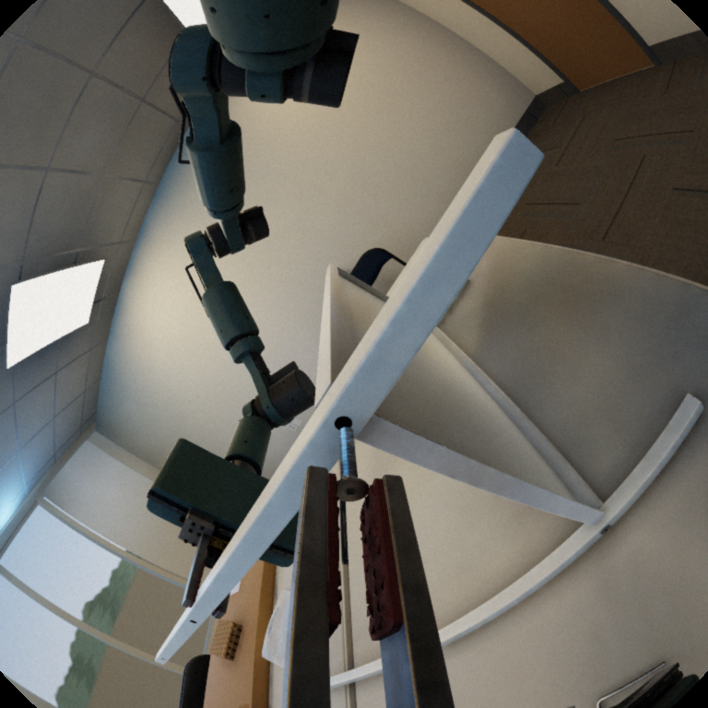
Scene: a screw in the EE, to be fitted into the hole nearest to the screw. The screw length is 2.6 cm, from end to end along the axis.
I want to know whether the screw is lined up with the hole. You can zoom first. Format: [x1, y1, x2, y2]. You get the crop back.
[250, 360, 410, 520]
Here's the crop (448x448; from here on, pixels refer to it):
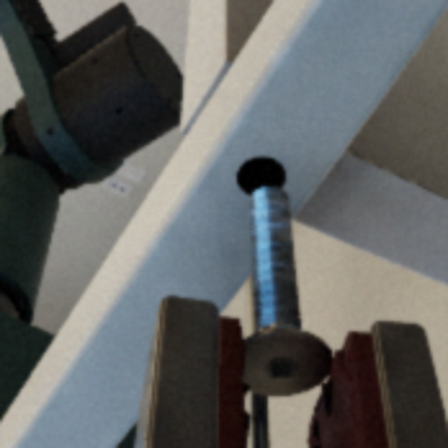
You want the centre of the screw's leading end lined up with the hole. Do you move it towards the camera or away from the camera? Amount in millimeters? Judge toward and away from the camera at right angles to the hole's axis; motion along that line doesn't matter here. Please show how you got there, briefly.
Leading end at [269, 198], hole at [261, 177]
Gap along the axis ≈ 8.7 mm
Pushed straight in, it lands at [265, 159]
Its miss has a component of 17.1 px towards the camera
Scale that way ≈ 6.58 px/mm
Offset = 17.1 / 6.58 = 2.6 mm
=> 2.6 mm away
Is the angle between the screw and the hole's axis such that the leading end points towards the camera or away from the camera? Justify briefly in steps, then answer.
If it were straight, the screw would be seen about 35° from end-on
It's seen about 41° from end-on
Its rear end leans 41 - 35 = 6° away from the camera, so its leading end points towards the camera
=> Towards
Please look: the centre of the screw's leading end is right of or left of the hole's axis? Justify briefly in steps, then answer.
Leading end at [269, 198], hole at [261, 177]
Gap along the axis ≈ 8.7 mm
Pushed straight in, it lands at [265, 159]
Its miss has a component of 5.6 px right
Scale that way ≈ 7.84 px/mm
Offset = 5.6 / 7.84 = 0.7 mm
=> Right
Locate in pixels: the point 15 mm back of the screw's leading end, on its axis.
[275, 289]
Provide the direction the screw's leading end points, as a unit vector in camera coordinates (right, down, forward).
[-0.06, -0.46, 0.89]
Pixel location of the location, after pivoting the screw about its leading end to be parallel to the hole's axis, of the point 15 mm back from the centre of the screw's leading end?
[276, 278]
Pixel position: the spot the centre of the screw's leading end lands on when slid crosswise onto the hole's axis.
[264, 216]
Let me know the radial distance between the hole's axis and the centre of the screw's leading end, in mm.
2.7
